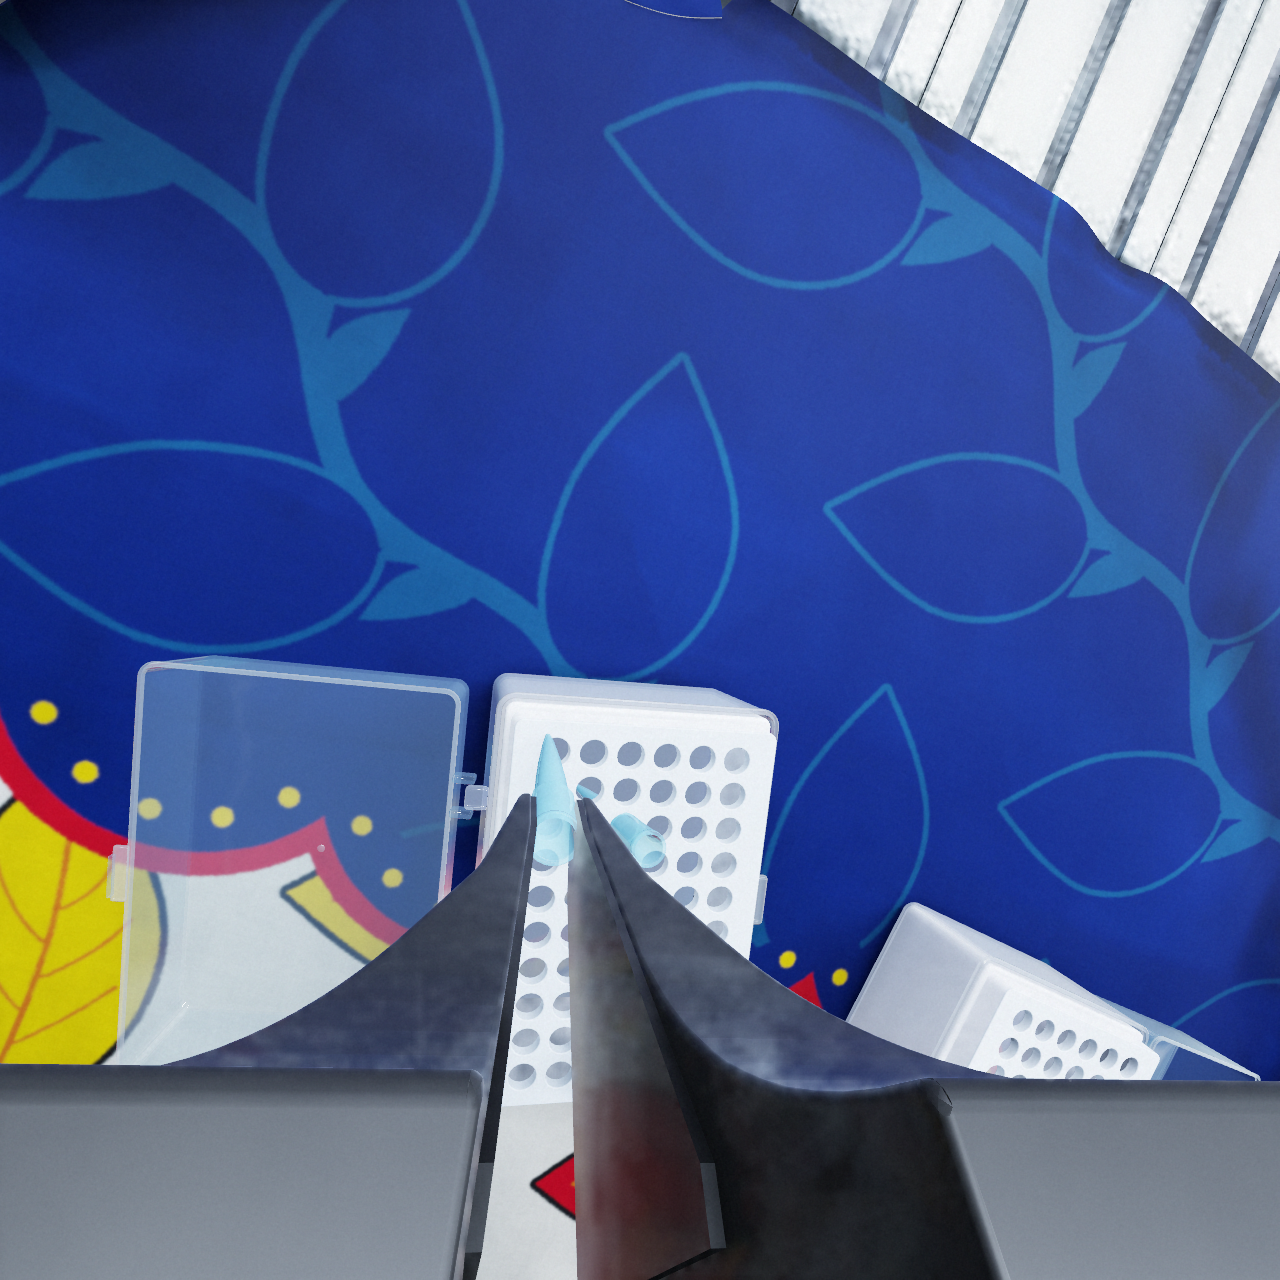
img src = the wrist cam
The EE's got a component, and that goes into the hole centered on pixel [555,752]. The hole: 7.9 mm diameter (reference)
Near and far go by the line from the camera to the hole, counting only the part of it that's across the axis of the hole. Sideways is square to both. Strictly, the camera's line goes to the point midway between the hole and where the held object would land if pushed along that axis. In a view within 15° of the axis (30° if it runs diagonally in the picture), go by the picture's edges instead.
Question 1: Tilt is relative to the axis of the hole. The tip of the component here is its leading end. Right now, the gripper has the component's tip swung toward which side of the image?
Right
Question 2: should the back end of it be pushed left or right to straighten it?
right
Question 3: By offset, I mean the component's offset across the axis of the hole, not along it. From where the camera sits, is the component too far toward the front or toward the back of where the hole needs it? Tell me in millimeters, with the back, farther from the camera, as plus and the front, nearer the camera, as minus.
-5.5 mm
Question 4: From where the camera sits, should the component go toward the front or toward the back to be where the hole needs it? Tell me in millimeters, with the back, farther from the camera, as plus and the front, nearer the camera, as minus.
+5.5 mm
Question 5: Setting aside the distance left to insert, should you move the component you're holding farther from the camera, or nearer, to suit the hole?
Farther
